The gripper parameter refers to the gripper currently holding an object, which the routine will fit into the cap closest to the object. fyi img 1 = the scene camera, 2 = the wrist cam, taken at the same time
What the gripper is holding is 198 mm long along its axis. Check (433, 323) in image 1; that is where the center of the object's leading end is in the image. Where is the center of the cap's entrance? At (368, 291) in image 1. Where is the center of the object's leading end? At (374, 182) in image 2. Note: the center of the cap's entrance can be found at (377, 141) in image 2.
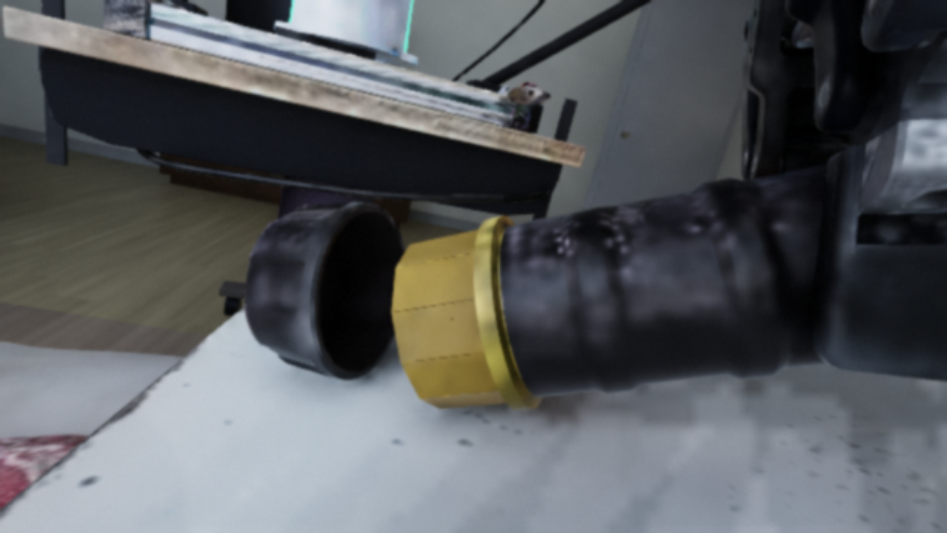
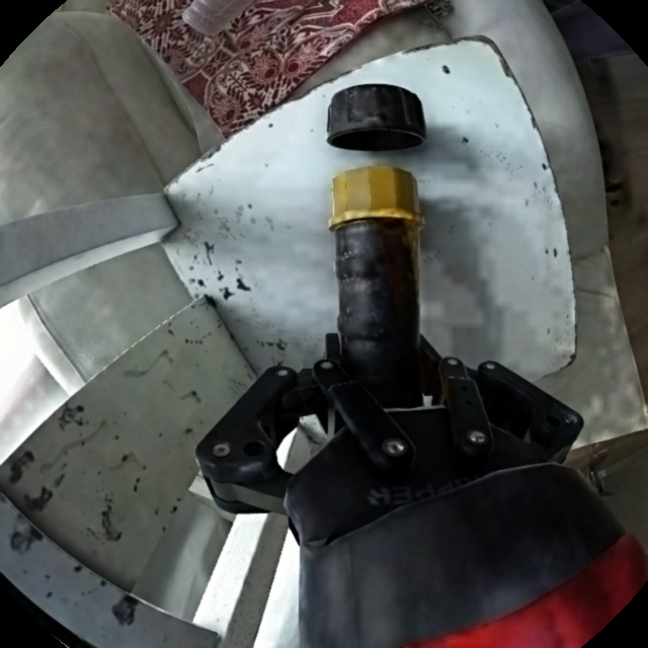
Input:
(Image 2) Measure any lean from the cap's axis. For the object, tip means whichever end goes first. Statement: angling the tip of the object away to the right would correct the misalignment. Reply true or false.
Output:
true
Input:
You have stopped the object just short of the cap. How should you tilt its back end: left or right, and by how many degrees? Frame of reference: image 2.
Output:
Left, 2°
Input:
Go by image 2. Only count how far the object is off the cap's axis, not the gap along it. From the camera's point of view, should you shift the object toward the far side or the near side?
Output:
The near side
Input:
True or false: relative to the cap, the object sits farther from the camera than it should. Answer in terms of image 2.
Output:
True
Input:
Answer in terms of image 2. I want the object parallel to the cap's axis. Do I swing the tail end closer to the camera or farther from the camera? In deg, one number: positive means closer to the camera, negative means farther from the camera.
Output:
-15
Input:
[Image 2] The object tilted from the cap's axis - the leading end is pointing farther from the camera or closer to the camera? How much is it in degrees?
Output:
Farther, 15°
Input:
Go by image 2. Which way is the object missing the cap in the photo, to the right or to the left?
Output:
It's missing it to the left.
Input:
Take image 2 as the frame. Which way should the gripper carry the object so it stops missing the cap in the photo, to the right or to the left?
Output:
It should carry it to the right.
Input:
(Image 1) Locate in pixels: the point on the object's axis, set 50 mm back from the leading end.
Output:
(617, 295)
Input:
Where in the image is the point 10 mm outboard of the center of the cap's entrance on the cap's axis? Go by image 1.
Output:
(398, 295)
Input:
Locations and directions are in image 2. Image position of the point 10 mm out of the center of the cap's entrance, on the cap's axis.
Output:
(378, 159)
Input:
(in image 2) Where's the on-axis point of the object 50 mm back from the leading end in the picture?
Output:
(379, 273)
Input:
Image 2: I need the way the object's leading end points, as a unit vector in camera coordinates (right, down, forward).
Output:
[-0.04, -0.99, -0.12]
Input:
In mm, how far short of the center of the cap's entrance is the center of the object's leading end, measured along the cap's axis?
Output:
22.1 mm
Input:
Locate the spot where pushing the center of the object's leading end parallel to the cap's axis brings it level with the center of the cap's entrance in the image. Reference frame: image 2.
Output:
(372, 144)
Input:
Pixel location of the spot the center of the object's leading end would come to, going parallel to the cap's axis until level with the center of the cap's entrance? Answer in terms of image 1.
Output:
(364, 313)
